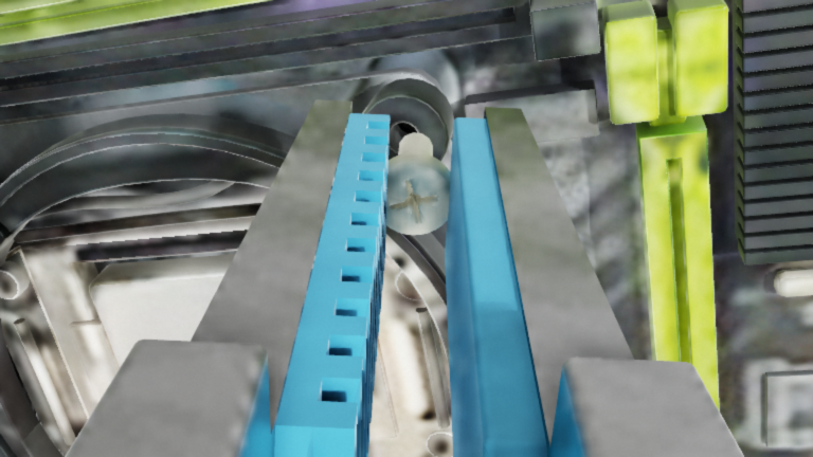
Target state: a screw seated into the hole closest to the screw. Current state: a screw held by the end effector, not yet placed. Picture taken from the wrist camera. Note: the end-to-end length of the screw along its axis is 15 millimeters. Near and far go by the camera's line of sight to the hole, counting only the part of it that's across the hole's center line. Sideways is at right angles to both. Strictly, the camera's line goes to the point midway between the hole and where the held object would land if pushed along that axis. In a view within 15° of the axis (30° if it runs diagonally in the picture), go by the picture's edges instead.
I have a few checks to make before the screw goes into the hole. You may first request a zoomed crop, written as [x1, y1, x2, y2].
[330, 60, 530, 260]
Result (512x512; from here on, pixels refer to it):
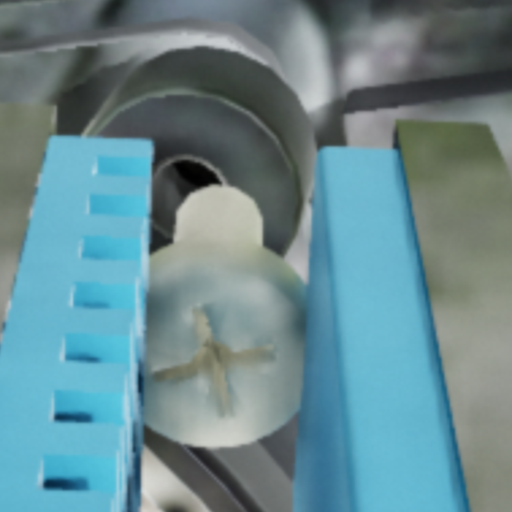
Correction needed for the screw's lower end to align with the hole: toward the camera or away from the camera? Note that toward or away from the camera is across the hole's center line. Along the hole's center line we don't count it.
away
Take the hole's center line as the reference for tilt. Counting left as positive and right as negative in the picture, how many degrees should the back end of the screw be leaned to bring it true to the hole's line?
7°
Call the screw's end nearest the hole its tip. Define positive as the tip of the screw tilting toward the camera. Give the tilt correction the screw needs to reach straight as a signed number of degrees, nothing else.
3
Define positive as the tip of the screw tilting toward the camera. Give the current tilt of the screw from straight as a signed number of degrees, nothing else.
-3
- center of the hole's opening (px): (186, 199)
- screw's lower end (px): (218, 223)
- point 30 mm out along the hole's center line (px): (63, 470)
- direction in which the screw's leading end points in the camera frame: [0.02, -0.44, 0.90]
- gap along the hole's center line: 12.2 mm
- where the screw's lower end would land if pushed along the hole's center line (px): (254, 134)
